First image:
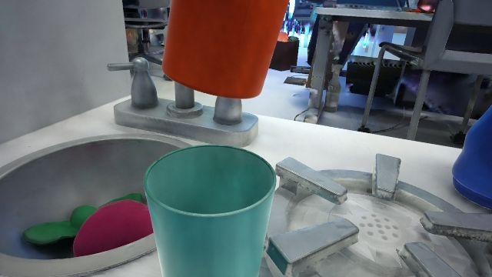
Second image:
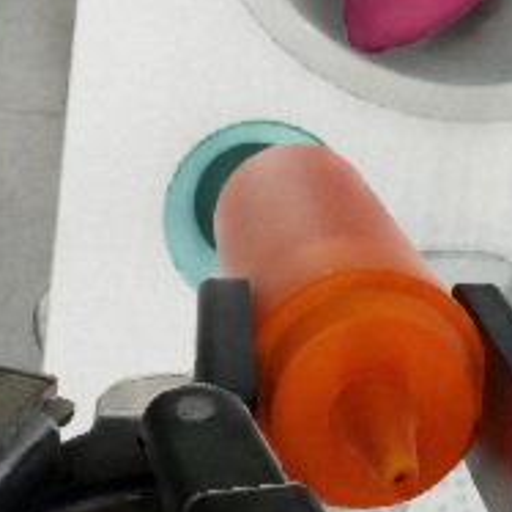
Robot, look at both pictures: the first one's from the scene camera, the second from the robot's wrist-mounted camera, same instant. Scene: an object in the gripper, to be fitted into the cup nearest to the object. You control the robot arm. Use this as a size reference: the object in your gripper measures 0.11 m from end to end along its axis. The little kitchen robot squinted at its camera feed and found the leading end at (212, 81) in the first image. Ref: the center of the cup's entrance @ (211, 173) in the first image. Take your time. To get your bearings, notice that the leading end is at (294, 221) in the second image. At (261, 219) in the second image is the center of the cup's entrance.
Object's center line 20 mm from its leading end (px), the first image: (226, 19)
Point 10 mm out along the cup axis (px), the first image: (211, 148)
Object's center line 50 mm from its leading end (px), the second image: (328, 305)
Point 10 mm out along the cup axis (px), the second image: (262, 222)
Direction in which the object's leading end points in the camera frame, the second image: [-0.05, -0.23, 0.97]
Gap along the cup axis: 32.2 mm
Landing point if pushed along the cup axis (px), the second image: (287, 211)
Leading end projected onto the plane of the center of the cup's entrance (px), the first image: (212, 164)

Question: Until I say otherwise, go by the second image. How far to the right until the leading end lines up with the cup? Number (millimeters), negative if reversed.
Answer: -6.1

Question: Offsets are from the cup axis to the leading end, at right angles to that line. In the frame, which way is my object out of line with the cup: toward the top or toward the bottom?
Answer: top

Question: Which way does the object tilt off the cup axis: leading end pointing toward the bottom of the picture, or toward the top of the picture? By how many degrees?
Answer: Up, 11.9°

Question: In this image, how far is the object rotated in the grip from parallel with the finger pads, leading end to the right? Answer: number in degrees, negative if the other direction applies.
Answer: -0.9

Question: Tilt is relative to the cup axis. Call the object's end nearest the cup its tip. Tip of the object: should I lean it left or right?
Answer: Right.

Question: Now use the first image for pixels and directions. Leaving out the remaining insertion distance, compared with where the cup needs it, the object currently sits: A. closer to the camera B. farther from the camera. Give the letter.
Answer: B

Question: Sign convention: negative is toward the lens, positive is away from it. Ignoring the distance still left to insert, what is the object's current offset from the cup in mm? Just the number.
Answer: 6.4

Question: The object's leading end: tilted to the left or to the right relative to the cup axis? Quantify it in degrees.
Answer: Left, 12.5°

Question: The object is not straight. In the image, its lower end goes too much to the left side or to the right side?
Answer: left
